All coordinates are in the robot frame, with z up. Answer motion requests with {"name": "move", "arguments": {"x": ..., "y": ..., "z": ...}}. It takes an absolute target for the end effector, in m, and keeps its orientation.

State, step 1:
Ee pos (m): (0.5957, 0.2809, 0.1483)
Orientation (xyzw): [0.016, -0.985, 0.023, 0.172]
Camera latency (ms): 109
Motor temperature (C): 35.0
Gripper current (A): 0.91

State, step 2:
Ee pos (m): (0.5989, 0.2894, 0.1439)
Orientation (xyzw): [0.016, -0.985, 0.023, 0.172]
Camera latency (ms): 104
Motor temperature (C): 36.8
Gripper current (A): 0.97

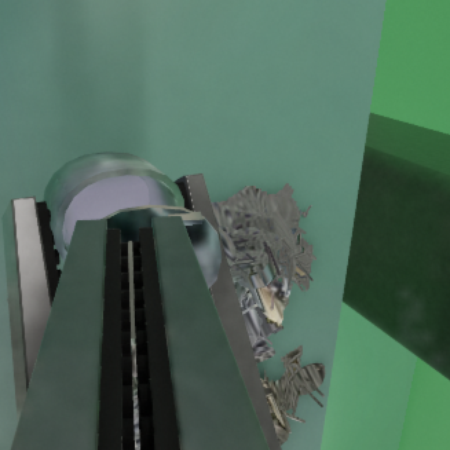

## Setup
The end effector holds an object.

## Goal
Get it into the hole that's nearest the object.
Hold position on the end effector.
{"name": "move", "arguments": {"x": 0.5989, "y": 0.2894, "z": 0.1439}}
